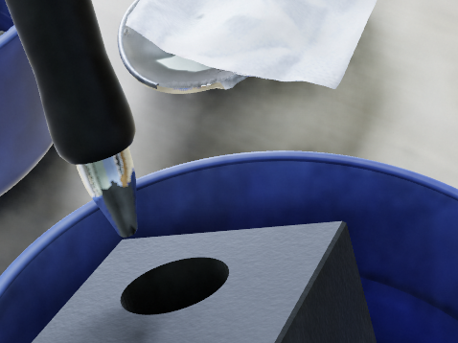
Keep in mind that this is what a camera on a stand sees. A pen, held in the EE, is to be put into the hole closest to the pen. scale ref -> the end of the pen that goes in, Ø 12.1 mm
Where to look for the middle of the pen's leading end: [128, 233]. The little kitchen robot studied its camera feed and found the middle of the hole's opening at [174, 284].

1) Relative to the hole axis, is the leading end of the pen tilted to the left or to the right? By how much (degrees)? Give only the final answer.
1° right

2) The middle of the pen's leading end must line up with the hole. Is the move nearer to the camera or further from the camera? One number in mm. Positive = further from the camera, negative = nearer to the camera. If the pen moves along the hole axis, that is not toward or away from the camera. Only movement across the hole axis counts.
-1

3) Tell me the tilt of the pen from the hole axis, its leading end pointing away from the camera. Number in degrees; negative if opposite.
1

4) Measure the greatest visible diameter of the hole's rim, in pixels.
113

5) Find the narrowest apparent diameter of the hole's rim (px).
48

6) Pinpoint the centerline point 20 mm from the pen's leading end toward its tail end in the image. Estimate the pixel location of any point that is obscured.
[87, 111]

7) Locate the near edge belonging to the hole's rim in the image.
[182, 308]

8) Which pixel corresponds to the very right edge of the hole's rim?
[228, 267]

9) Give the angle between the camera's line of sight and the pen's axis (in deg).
67

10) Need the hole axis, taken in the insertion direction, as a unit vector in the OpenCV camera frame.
[0.25, 0.91, 0.34]

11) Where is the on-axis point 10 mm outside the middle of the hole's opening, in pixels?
[156, 226]

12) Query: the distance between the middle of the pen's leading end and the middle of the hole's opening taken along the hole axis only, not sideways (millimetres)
10

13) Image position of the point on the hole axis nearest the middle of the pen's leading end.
[156, 227]

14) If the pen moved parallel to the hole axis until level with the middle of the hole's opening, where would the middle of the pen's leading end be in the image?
[147, 289]

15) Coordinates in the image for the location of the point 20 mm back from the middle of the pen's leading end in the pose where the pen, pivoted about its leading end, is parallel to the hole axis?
[88, 110]

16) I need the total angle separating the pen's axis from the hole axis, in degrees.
1
